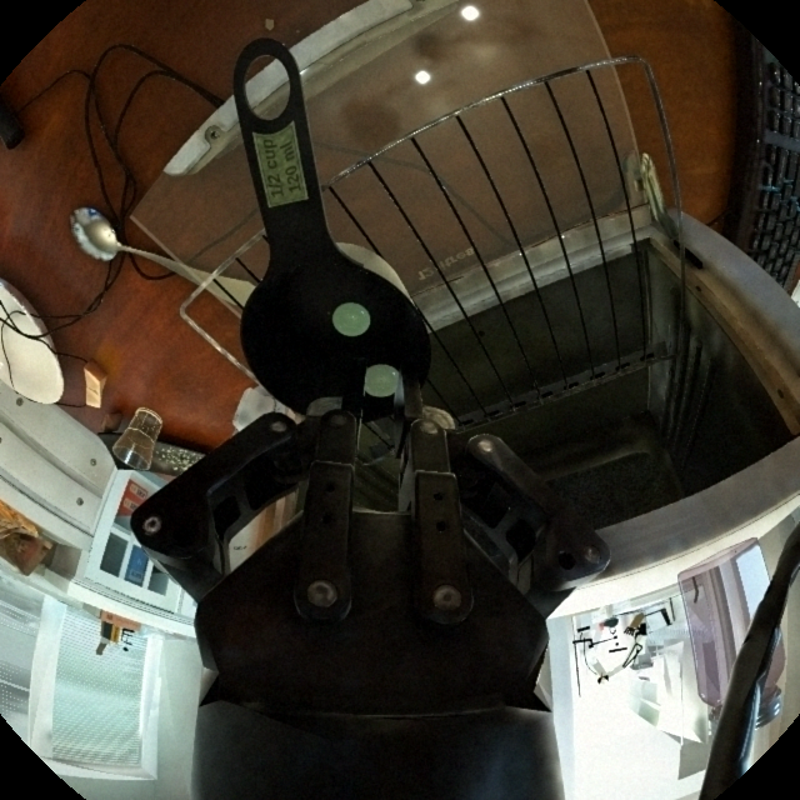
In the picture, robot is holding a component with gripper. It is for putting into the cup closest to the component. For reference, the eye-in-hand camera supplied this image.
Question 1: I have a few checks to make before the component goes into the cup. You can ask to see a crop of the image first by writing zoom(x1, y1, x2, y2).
zoom(130, 80, 610, 560)
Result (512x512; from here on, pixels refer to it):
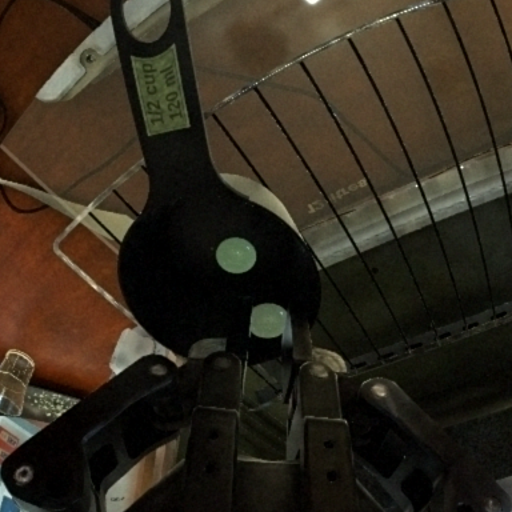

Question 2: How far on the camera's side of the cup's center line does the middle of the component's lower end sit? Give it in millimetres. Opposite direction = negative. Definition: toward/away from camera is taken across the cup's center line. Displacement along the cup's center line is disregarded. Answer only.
-4.8

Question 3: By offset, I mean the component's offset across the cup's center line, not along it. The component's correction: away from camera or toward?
Toward the camera.

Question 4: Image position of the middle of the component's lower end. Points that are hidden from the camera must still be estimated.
(268, 315)

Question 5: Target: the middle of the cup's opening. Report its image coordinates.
(218, 297)

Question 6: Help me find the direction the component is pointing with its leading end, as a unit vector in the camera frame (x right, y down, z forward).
[0.00, -0.75, 0.67]

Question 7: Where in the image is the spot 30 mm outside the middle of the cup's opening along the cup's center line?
(206, 356)

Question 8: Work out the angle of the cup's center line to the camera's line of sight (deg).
44

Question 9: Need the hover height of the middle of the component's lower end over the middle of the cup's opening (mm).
1.8

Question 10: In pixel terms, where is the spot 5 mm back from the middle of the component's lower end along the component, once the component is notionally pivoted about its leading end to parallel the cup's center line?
(267, 324)

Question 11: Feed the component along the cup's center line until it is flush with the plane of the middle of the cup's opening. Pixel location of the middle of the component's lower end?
(268, 312)
